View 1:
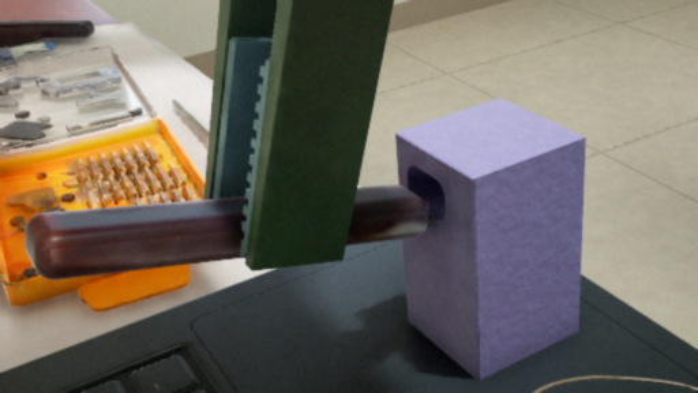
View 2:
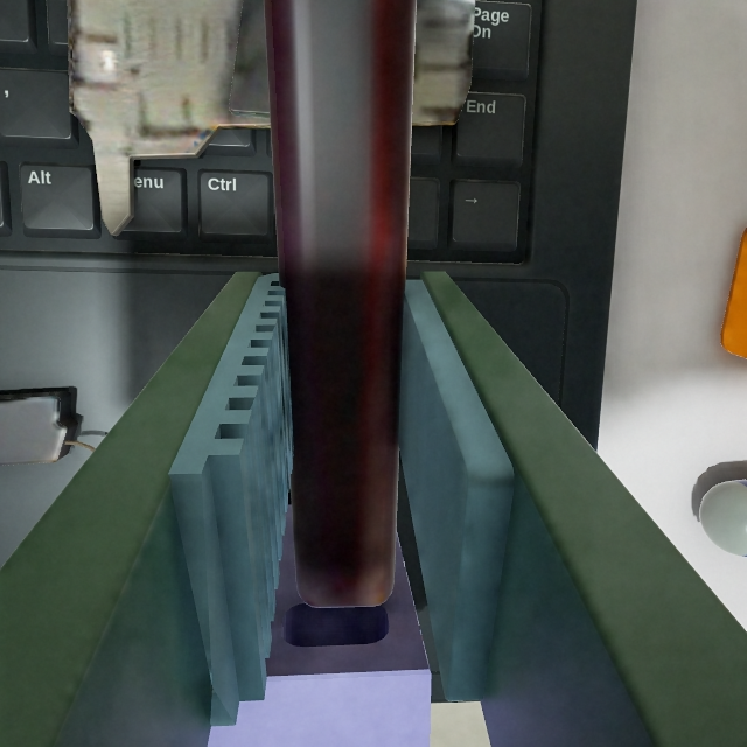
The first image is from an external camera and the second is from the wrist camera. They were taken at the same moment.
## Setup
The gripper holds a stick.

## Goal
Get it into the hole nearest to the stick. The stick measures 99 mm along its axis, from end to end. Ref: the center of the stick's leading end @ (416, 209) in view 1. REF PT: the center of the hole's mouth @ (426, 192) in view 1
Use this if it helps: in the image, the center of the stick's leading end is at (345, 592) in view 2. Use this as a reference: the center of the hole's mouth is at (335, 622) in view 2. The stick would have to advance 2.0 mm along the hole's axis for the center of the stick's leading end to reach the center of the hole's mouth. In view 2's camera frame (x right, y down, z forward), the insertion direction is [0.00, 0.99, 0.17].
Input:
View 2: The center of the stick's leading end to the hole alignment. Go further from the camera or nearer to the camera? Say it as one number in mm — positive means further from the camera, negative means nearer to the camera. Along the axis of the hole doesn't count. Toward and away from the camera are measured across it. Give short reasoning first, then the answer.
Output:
View 2: leading end at (345, 592), hole at (335, 622)
View 1: leading end at (416, 209), hole at (426, 192)
Let g be the gap along the axis, d the offset away from view 2's camera, and s the offset to the right in view 2
s ≈ 1.8 mm
In view 2 it looks 4.5 mm out along the axis: 0.84 g + 0.55 d - 0.01 s = 4.5
In view 1 it looks 3.3 mm across the axis (down is positive): 0.84 d - 0.55 s = 3.3
Solving: g = 2.0 mm, d = 5.1 mm
So: -5.1
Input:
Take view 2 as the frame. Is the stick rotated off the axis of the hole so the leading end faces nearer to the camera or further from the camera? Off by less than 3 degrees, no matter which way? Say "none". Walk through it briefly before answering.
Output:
If it were straight, the stick would be seen about 59° from end-on
It's seen about 44° from end-on
Its back end leans 59 - 44 = 15° nearer to the camera, so its leading end points further from the camera
So: Further
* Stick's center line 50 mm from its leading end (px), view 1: (243, 226)
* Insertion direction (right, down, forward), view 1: [0.86, -0.31, 0.41]
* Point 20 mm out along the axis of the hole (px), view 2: (333, 504)
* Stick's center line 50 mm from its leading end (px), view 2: (343, 310)
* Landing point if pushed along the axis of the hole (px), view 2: (346, 603)
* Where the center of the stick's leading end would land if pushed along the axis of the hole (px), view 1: (423, 206)
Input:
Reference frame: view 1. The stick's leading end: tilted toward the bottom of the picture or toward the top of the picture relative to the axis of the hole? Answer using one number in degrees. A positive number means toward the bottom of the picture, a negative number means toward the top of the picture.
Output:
+12
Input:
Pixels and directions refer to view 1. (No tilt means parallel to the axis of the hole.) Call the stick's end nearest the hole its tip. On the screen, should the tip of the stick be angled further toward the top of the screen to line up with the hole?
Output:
Yes
